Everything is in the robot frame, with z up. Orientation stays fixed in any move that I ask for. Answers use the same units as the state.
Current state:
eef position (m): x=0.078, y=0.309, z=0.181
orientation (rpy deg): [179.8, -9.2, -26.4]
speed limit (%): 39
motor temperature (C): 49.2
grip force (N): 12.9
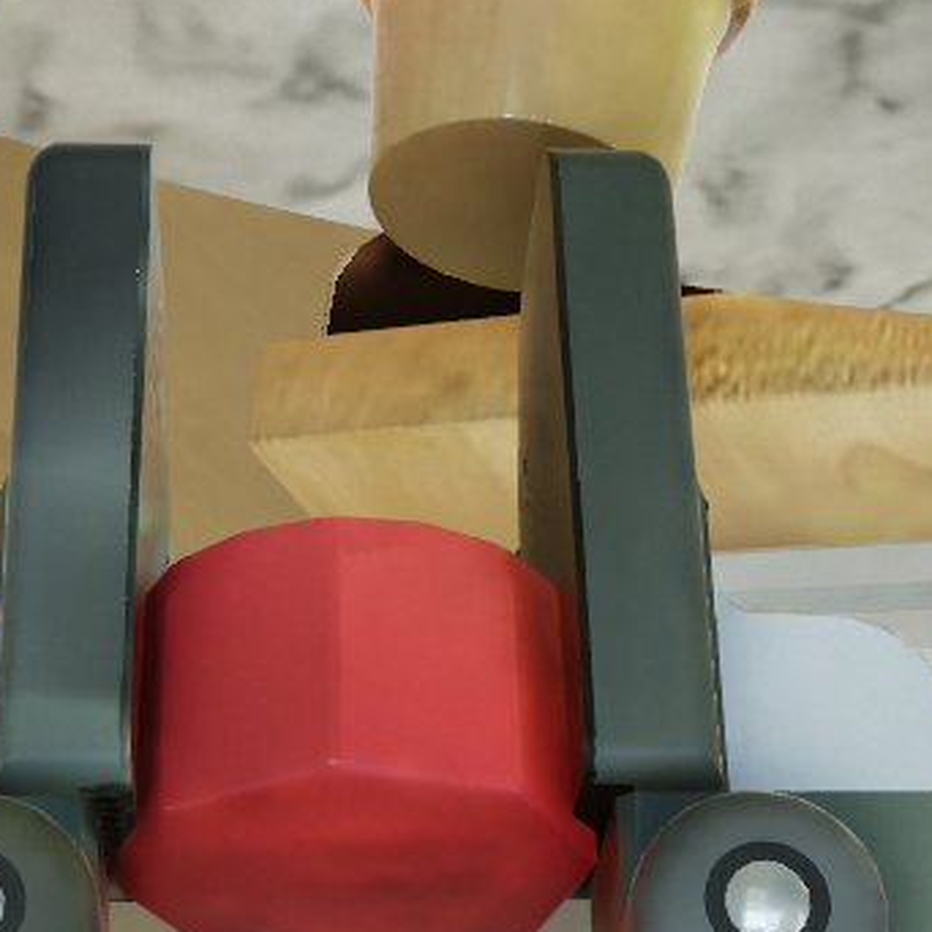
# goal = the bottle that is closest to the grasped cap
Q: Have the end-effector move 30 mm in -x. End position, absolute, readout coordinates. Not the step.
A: x=0.048, y=0.309, z=0.181
